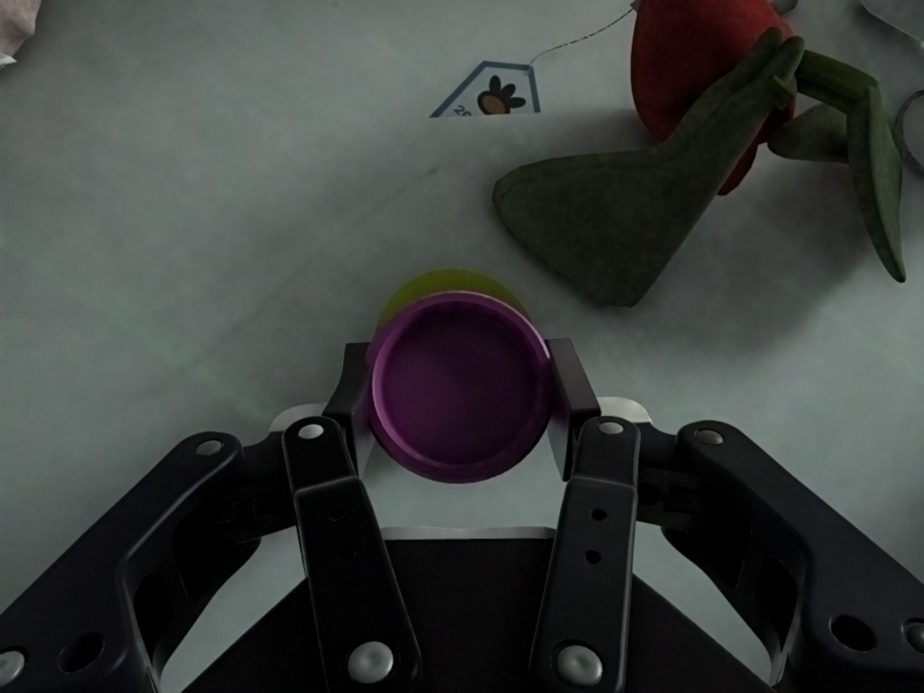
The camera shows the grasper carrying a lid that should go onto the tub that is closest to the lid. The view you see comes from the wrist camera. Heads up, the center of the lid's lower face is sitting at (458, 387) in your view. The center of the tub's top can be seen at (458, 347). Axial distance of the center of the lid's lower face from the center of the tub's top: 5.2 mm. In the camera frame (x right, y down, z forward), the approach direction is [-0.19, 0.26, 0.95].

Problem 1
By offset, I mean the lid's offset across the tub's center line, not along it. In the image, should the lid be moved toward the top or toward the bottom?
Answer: Top

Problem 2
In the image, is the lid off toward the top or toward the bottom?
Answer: Bottom

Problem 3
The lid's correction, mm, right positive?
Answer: 0.9 mm

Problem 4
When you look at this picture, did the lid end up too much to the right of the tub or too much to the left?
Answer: left

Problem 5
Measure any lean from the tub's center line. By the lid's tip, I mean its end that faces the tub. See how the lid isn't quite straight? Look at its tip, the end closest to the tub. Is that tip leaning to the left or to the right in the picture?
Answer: Right

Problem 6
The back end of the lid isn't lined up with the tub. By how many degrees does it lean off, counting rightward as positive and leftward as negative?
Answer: -10°
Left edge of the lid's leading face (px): (362, 386)
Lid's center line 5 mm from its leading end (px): (458, 383)
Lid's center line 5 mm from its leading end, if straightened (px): (461, 383)
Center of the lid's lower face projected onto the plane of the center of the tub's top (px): (454, 390)
